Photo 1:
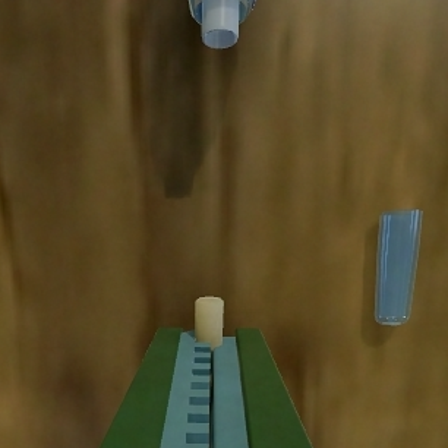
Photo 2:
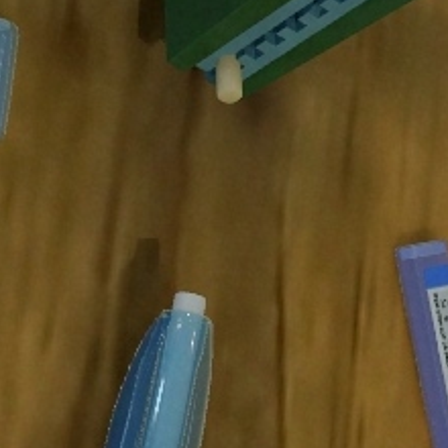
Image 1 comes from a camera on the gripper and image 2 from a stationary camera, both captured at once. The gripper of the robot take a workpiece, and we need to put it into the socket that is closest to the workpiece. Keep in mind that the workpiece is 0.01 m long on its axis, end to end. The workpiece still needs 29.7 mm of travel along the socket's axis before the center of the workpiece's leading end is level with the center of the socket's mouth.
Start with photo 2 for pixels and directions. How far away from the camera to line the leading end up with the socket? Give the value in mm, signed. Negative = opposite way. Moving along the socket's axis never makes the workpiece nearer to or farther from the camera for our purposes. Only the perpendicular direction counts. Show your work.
Photo 2: leading end at (229, 96), socket at (190, 297)
Photo 1: leading end at (209, 299), socket at (219, 38)
Let g be the gap along the axis, d the offset away from photo 2's camera, and s the offset to the right in photo 2
s ≈ 0.1 mm
In photo 2 it looks 28.5 mm out along the axis: 0.97 g - 0.24 d = 28.5
In photo 1 it looks -0.8 mm across the axis (right is positive): -0.64 d - 0.77 s = -0.8
Solving: g = 29.7 mm, d = 1.1 mm
Final answer: -1.1
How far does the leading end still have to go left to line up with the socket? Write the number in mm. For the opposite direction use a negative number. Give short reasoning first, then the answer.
Leading end at (229, 96), socket at (190, 297)
Gap along the axis ≈ 29.7 mm
Pushed straight in, it lands at (191, 299)
Its miss has a component of 0.8 px right
Scale that way ≈ 7.39 px/mm
Offset = 0.8 / 7.39 = 0.1 mm
Final answer: 0.1
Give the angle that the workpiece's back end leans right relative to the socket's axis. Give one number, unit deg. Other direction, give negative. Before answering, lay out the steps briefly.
Leading end at (229, 96)
10 mm back along its center line: (226, 39)
If it were straight, that would be at (242, 31)
The difference has a component of 14.3 px left
At about 7.05 px/mm, that's 14.3 / 7.05 = 2.0 mm
Its back end leans asin(2.0 / 10) = 12° that way, so its leading end points right
Final answer: -12
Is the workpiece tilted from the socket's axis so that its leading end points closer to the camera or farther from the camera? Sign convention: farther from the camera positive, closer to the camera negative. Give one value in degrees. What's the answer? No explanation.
-15
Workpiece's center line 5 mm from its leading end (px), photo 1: (208, 337)
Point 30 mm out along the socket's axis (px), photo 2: (230, 91)
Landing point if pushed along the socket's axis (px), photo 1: (212, 43)
